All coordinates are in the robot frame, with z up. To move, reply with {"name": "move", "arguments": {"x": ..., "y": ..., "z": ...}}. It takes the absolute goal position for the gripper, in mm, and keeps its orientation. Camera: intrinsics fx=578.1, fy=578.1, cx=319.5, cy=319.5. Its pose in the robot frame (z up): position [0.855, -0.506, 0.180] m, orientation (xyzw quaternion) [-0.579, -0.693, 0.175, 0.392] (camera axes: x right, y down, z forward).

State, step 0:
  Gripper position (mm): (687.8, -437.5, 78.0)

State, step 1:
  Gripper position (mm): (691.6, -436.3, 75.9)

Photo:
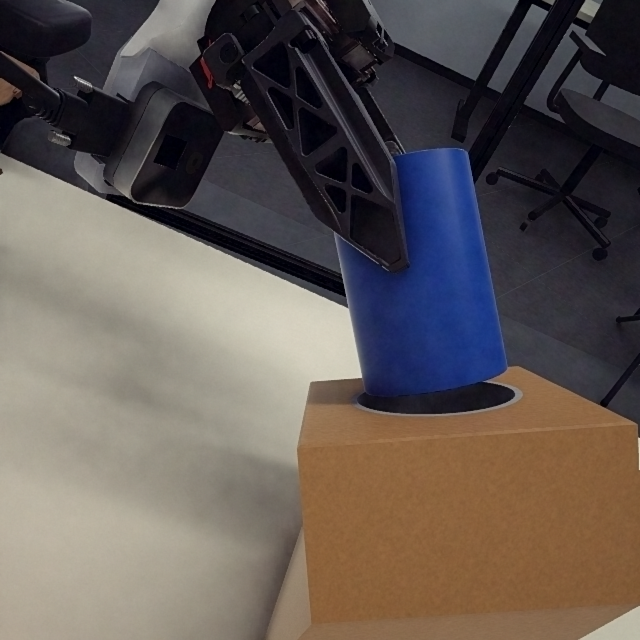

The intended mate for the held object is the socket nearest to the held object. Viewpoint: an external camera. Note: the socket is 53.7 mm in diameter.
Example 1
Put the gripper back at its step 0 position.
{"name": "move", "arguments": {"x": 687.8, "y": -437.5, "z": 78.0}}
